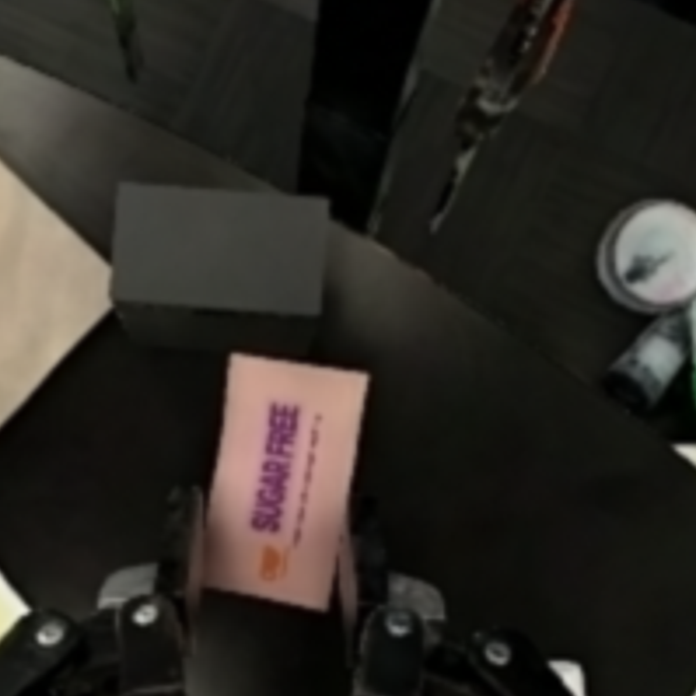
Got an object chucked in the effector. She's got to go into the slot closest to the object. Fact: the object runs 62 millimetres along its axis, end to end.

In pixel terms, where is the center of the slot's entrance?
[213, 313]
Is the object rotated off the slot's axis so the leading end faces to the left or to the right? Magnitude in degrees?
Right, 4.1°
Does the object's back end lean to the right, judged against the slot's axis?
No
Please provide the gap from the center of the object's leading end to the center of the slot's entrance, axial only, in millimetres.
13.6 mm
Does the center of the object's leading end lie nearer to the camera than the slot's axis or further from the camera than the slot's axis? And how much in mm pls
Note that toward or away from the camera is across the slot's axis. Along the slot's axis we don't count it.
Can't tell exactly from this view: probably between 17.0 mm nearer and 4.0 mm nearer. A closer look or another angle would help.
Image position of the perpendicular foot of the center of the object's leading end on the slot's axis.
[208, 363]
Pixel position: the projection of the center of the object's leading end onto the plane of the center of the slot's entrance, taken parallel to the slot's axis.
[304, 310]
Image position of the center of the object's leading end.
[299, 363]
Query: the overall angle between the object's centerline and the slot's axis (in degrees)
4.2°
